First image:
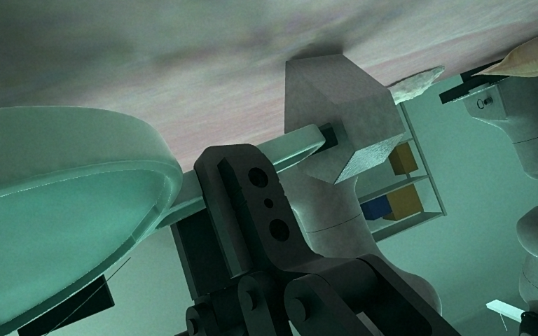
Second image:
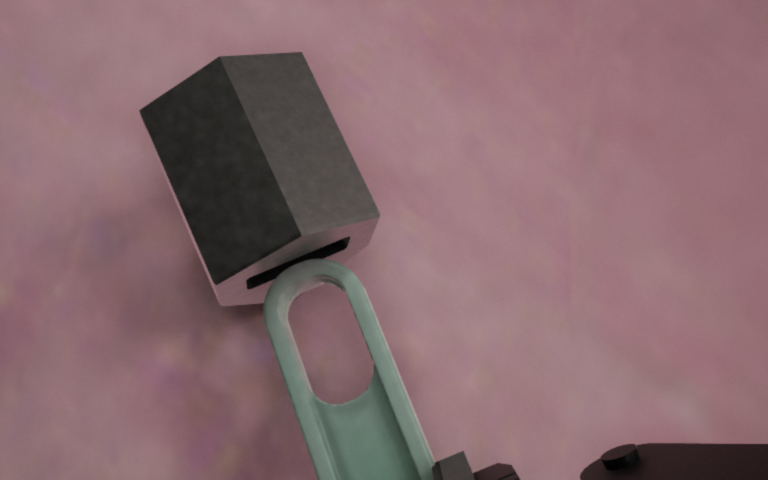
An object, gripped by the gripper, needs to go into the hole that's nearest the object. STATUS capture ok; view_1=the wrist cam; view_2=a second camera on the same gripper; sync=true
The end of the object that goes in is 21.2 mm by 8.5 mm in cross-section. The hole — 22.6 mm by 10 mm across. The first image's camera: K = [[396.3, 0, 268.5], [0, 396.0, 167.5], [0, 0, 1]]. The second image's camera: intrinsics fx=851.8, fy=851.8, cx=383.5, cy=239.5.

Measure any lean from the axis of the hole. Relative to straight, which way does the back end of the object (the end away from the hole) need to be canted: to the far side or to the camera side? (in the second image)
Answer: Far side
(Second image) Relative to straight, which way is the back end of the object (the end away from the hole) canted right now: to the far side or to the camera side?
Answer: Camera side
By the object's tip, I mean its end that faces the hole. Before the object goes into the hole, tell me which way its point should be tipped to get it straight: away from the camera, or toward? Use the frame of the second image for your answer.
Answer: Toward
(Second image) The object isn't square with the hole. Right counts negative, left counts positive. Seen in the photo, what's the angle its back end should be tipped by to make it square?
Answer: -4°
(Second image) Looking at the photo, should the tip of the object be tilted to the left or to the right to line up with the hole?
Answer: To the left.
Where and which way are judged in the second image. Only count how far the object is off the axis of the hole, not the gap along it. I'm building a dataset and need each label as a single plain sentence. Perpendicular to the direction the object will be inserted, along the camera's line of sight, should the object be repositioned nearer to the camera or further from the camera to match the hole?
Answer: It should be repositioned nearer to the camera.
